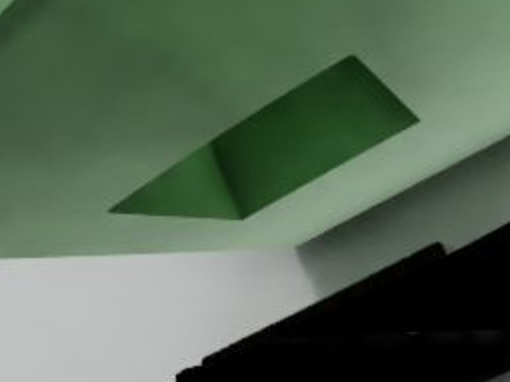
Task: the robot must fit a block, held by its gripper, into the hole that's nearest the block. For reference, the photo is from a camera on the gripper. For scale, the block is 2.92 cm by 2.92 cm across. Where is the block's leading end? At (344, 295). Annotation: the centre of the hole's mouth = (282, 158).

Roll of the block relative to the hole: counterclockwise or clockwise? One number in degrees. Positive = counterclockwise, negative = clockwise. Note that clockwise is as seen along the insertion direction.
-5

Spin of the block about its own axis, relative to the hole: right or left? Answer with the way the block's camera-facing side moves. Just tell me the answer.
Right

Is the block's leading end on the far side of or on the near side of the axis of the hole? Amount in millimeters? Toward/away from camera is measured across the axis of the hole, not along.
8.7 mm to the far side

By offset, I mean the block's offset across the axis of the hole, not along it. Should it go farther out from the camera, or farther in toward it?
Farther in toward the camera, 8.7 mm.

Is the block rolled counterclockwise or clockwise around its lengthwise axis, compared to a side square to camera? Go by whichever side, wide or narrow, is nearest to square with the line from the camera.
Counterclockwise

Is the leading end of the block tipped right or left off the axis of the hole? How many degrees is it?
1 deg left

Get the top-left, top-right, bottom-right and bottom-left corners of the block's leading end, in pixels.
(196, 359), (438, 238), (455, 245), (287, 329)

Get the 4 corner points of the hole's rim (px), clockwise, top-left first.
(104, 212), (352, 53), (421, 120), (242, 220)

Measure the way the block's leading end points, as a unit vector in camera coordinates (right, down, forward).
[-0.44, -0.89, 0.15]

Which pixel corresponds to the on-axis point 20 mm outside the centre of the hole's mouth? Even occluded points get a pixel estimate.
(354, 318)

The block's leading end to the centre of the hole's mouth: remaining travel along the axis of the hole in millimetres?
16.9 mm

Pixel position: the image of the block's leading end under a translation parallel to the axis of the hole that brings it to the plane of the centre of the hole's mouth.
(290, 177)

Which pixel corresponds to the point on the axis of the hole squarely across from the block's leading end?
(342, 292)

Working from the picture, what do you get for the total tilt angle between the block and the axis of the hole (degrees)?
1
